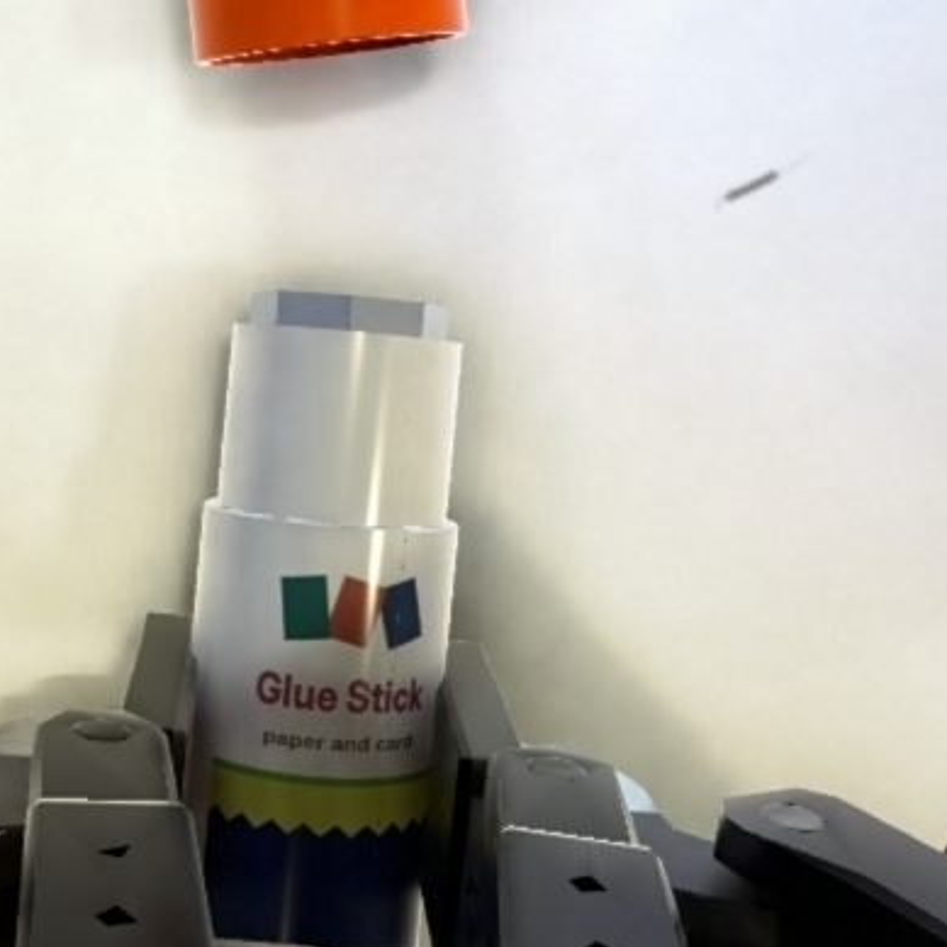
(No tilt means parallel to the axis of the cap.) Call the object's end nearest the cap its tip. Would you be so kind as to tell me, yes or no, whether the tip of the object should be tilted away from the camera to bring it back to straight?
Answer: No
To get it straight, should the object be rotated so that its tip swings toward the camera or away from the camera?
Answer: Toward the camera
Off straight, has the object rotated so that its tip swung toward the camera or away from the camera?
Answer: Away from the camera
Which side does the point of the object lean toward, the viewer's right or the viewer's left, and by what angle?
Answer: The viewer's right, 11°
